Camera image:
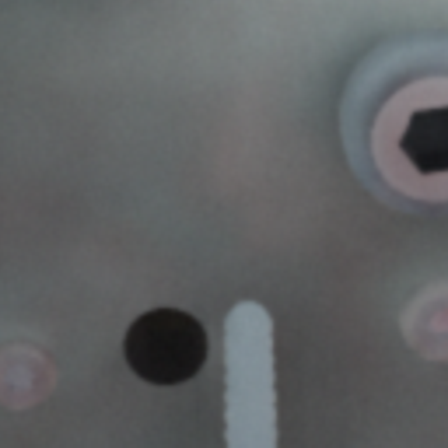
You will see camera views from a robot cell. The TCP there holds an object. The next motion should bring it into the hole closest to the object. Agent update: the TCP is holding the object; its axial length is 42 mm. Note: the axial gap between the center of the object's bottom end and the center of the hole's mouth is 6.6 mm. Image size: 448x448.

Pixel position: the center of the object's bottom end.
(248, 317)
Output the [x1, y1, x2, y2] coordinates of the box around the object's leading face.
[224, 298, 271, 337]
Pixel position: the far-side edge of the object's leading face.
(247, 337)
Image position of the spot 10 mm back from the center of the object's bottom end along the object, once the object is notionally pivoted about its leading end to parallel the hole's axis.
(250, 386)
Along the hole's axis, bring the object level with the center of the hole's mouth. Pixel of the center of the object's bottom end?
(246, 277)
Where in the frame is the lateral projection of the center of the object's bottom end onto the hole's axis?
(163, 390)
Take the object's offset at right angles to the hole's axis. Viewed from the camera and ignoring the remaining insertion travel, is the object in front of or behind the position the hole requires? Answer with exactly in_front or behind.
in_front
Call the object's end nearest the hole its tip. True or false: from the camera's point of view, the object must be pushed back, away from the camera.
True
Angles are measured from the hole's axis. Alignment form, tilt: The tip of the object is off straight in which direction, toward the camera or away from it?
The tip is off straight by 11.4° toward the camera.
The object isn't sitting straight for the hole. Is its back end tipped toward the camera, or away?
Away
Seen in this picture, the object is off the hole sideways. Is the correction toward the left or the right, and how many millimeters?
Toward the left, 5.8 mm
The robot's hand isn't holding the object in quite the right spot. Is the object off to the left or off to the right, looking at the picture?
It's off to the right.
